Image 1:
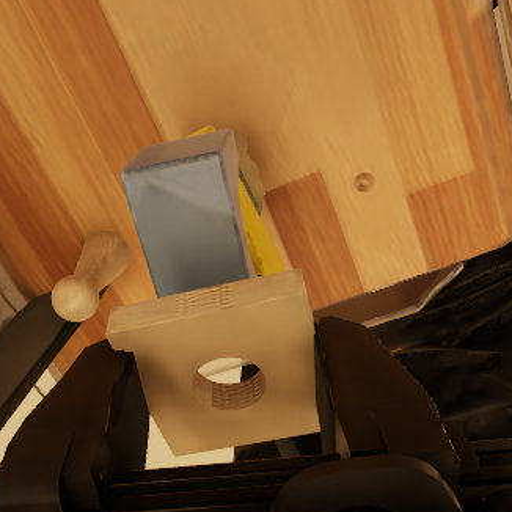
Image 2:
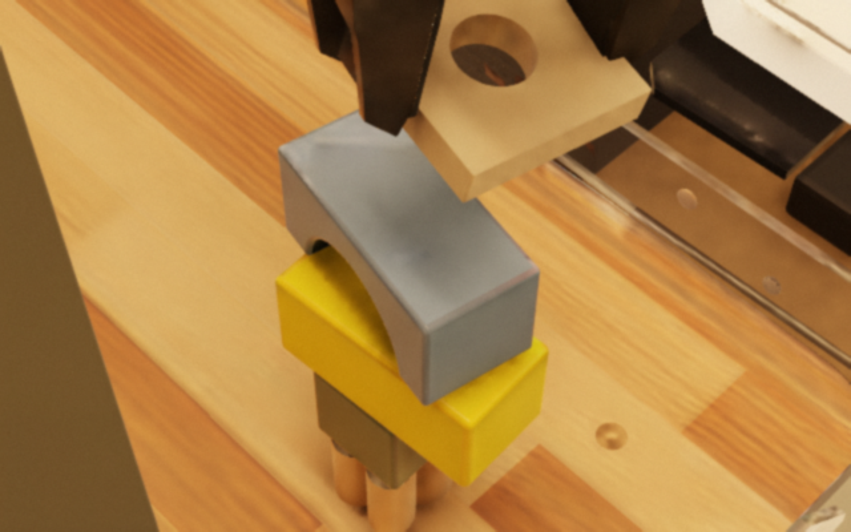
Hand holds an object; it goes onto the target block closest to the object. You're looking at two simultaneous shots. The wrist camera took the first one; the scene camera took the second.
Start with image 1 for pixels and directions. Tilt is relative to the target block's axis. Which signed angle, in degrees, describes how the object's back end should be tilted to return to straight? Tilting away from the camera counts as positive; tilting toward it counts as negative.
-8°
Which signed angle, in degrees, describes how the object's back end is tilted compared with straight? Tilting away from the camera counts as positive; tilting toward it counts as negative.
+8°
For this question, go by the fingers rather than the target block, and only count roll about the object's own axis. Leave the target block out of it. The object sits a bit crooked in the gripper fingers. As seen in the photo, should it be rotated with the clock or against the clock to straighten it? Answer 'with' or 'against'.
with
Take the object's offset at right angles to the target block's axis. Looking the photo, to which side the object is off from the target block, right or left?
Right
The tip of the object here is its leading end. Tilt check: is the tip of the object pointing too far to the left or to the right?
left
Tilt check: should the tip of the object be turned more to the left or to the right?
right
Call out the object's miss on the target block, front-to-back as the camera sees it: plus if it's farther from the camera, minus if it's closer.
+2 mm
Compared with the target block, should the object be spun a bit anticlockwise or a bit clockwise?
clockwise
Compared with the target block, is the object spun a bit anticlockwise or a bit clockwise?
anticlockwise
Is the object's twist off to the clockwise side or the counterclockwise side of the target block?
counterclockwise
